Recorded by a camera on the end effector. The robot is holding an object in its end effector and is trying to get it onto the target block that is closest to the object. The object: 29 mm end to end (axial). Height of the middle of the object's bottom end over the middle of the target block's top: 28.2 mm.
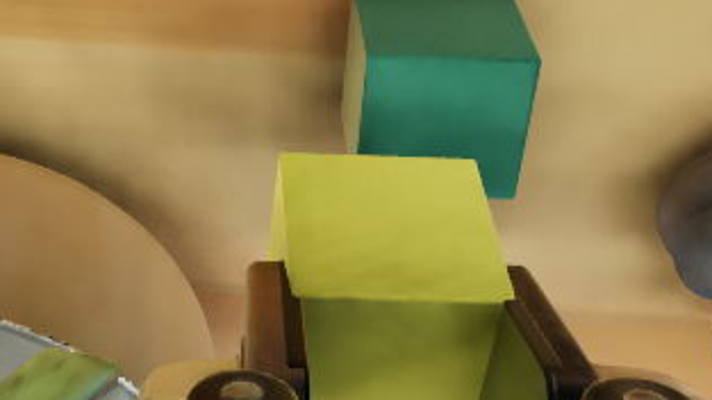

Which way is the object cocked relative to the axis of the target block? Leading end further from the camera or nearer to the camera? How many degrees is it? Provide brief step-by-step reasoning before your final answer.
Leading end at (364, 225)
20 mm back along its center line: (380, 322)
If it were straight, that would be at (377, 312)
The difference has a component of 10.9 px further from the camera
At about 5.32 px/mm, that's 10.9 / 5.32 = 2.0 mm
Its rear end leans asin(2.0 / 20) = 6° that way, so its leading end points nearer to the camera
Final answer: nearer, 6 degrees

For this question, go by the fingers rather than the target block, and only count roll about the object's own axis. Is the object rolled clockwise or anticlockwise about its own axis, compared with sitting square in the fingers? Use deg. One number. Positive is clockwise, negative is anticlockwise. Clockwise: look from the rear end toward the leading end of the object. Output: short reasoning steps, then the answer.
Across its leading end, its midline runs from (270, 222) to (457, 228)
Square in the fingers, that would run from (270, 224) to (457, 226)
So it's rolled about 2° clockwise
Final answer: 2

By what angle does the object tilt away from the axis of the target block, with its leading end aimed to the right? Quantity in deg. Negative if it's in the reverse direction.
0

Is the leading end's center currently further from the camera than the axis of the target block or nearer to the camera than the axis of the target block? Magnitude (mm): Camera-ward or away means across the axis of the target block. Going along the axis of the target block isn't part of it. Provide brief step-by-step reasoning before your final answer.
Leading end at (364, 225), target block at (444, 131)
Gap along the axis ≈ 28.2 mm
Pushed straight on, it lands at (348, 126)
Its miss has a component of 24.8 px nearer to the camera
Scale that way ≈ 4.78 px/mm
Offset = 24.8 / 4.78 = 5.2 mm
Final answer: nearer, 5.2 mm
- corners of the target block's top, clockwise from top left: (366, 56), (544, 58), (516, 201), (352, 198)
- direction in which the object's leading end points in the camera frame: [0.00, -0.64, 0.77]
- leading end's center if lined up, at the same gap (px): (471, 231)
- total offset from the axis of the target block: 16.6 mm
